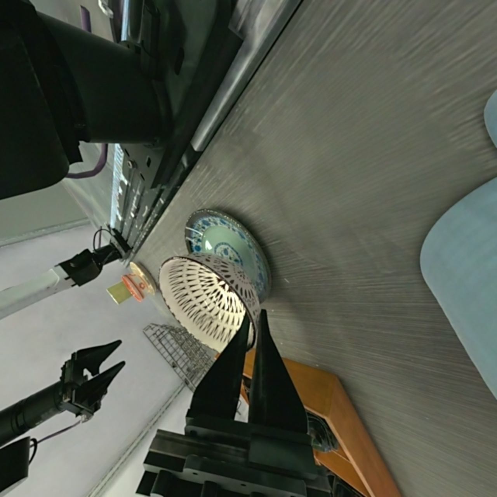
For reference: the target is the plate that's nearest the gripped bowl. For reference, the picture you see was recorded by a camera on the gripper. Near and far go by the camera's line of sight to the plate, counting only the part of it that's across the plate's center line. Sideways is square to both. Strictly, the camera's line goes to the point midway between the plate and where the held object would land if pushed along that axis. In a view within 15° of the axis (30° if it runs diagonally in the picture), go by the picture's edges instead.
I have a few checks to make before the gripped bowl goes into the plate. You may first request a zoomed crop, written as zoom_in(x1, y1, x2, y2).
zoom_in(130, 150, 360, 380)
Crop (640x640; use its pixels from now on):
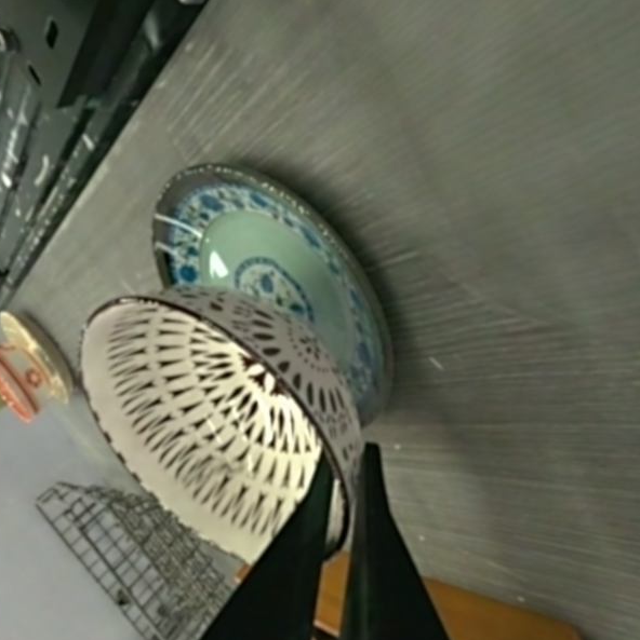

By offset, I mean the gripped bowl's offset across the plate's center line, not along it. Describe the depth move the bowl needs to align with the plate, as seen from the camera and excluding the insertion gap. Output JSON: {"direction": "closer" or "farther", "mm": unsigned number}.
{"direction": "farther", "mm": 18}

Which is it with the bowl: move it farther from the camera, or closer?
Move it farther from the camera, 18 mm.

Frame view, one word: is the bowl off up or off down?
down

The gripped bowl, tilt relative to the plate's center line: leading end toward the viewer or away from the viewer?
Away

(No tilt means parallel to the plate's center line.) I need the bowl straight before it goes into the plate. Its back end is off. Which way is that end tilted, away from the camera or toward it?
Toward the camera.
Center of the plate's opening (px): (252, 316)
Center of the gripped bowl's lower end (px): (288, 351)
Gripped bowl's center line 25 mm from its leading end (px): (256, 385)
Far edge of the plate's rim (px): (206, 360)
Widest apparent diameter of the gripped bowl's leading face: 105 px
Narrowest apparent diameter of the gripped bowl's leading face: 72 px
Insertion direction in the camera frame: [0.57, -0.45, 0.69]
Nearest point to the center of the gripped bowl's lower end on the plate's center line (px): (241, 325)
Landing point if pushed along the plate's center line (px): (299, 342)
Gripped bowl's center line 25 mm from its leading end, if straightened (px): (250, 386)
